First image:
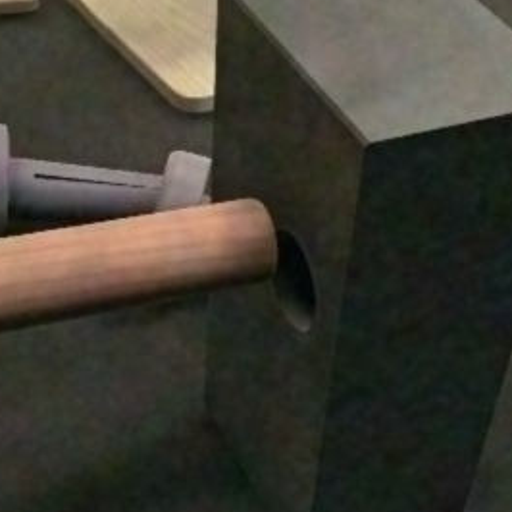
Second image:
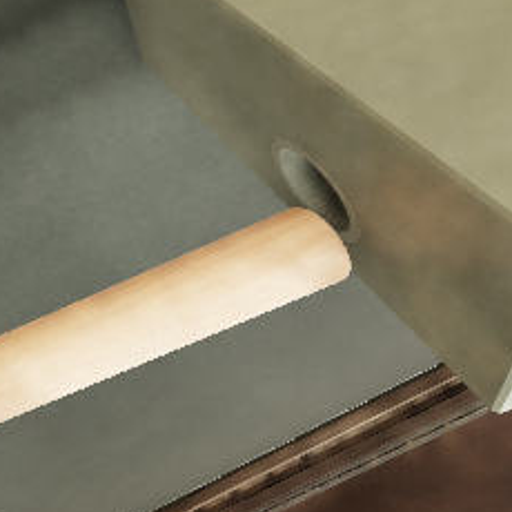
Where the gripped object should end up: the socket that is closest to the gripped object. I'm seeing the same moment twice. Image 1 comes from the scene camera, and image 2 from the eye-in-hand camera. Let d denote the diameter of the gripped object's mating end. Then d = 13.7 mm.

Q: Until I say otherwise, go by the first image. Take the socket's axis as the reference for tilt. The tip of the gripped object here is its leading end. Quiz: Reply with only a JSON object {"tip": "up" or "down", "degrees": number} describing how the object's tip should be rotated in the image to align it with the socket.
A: {"tip": "up", "degrees": 3}

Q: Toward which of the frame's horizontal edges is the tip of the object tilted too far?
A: Toward the bottom edge

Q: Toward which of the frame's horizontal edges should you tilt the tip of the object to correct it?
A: Toward the top edge

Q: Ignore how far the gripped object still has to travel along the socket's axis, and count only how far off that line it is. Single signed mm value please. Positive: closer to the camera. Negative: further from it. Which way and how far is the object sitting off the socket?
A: 5.8

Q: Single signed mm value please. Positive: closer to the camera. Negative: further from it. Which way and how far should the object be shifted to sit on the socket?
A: -5.8

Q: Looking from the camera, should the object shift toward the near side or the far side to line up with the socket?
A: Far side

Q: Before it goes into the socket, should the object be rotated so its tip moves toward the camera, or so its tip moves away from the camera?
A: It should be rotated so its tip moves away from the camera.

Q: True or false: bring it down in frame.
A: True
